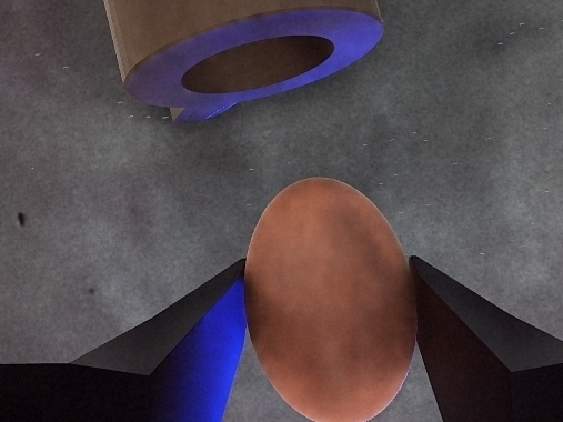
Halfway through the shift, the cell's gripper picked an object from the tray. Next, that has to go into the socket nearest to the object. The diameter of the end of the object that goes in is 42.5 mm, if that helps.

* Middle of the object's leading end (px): (309, 180)
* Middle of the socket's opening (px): (259, 67)
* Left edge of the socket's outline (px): (183, 86)
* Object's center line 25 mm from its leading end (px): (325, 270)
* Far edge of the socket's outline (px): (265, 86)
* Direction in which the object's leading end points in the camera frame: [-0.17, -0.92, 0.35]
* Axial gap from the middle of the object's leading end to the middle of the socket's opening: 34.8 mm
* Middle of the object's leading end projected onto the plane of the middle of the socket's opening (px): (278, 62)
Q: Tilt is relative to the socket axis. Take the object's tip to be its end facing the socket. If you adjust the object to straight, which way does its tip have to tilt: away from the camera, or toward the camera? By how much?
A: Toward the camera, 15 degrees
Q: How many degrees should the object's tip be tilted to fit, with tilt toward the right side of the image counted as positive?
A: -5°
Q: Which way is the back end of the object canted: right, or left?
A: It's canted left.
